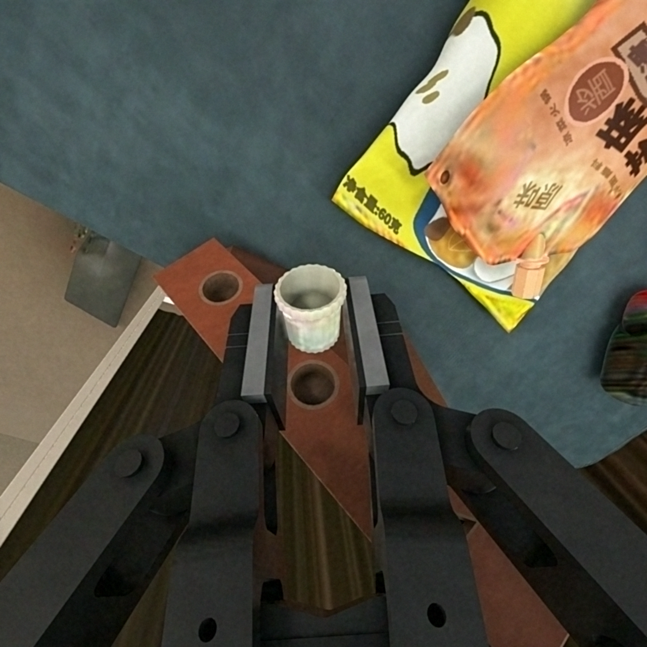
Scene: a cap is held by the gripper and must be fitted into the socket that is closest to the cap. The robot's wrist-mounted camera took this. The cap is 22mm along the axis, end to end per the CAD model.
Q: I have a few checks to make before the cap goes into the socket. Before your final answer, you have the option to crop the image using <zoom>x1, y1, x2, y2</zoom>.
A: <zoom>210, 260, 390, 440</zoom>
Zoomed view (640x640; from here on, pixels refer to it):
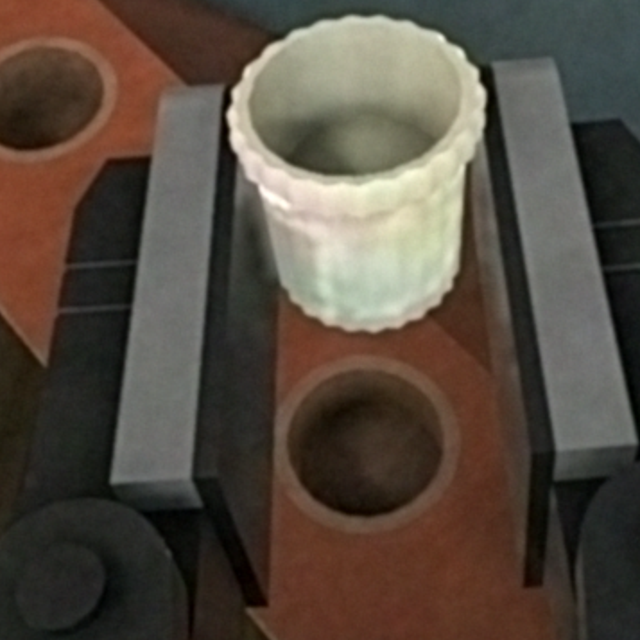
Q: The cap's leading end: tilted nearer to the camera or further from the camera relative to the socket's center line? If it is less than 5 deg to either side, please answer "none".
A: nearer
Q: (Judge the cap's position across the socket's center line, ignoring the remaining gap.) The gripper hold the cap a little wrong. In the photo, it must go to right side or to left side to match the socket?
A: Left side
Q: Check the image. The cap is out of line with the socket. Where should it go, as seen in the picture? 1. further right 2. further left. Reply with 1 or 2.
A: 2
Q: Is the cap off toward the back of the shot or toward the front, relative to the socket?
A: Toward the back
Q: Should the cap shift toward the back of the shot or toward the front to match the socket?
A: Toward the front
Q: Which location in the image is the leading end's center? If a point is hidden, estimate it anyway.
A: [369, 267]
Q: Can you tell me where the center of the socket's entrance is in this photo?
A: [365, 440]
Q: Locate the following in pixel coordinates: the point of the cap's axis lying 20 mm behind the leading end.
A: [349, 112]
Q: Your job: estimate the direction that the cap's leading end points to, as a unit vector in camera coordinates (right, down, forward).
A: [0.06, 0.63, 0.77]
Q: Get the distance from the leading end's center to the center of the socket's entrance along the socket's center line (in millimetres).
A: 34.9 mm
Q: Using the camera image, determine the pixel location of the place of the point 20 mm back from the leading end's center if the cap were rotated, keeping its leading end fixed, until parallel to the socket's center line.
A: [349, 145]
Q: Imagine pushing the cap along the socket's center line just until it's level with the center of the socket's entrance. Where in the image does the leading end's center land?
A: [391, 405]
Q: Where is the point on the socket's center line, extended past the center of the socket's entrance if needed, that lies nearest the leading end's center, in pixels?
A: [334, 309]
